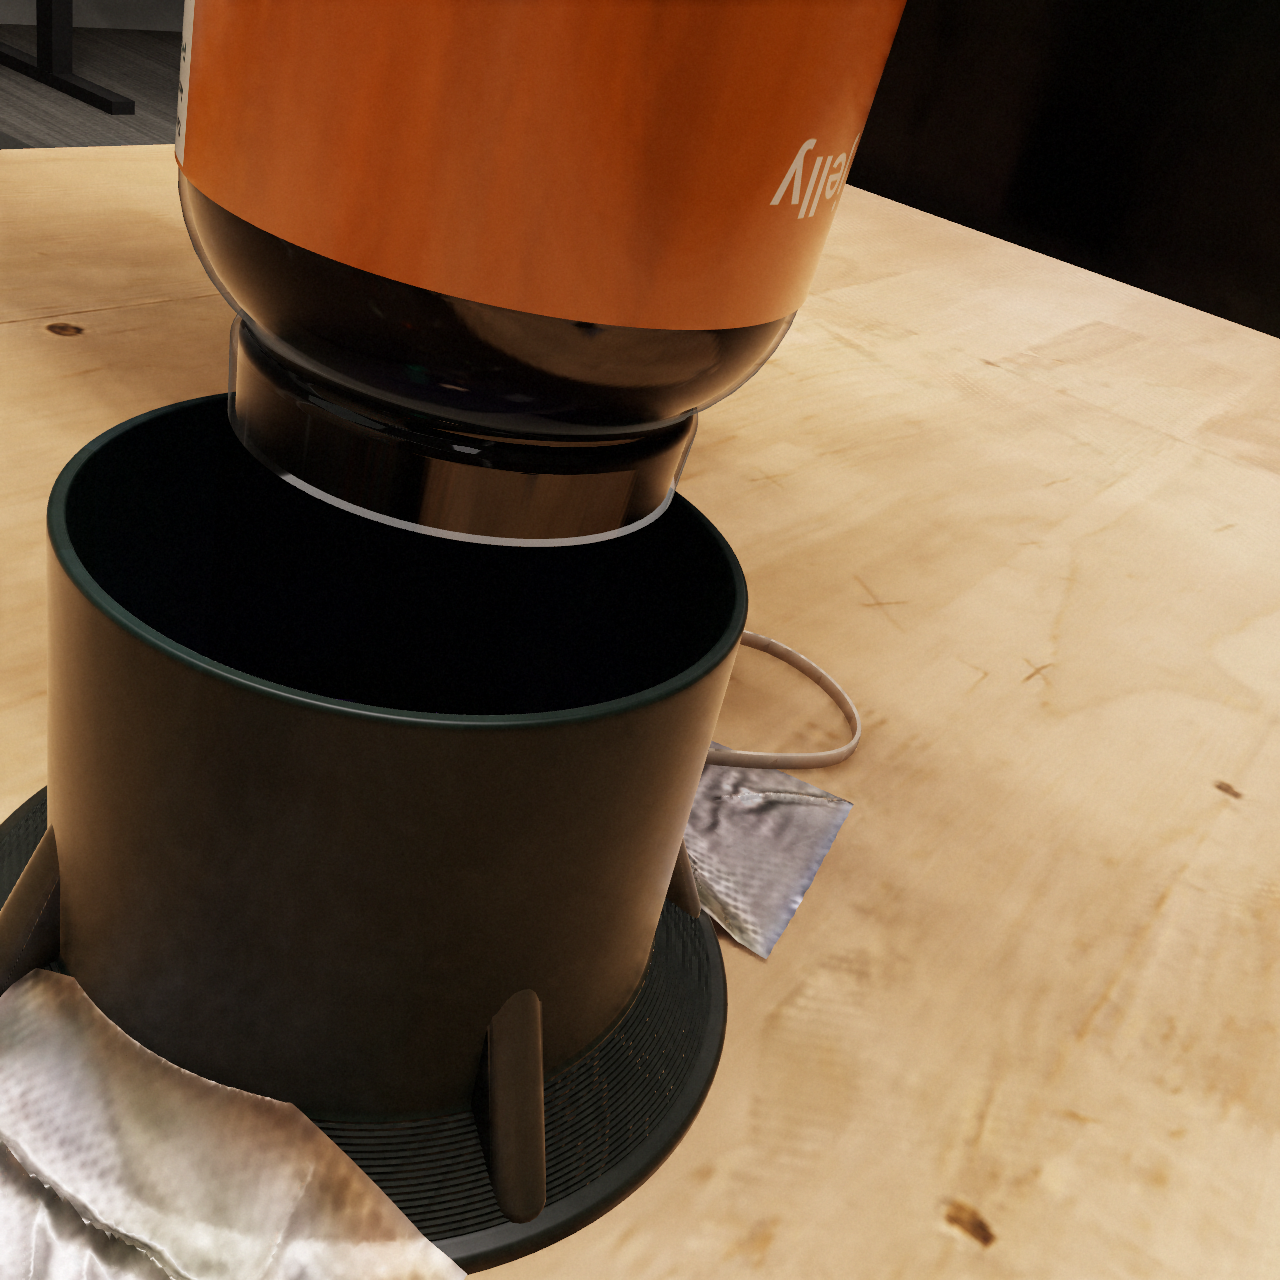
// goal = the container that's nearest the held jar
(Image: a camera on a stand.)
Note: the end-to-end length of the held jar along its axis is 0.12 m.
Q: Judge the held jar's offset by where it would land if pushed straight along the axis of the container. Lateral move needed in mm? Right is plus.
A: -3 mm
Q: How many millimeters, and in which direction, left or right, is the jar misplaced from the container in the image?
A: 3 mm, right
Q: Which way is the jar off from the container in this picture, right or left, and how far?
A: Right, 3 mm
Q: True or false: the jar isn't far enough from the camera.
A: False
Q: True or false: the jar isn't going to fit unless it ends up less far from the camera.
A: True
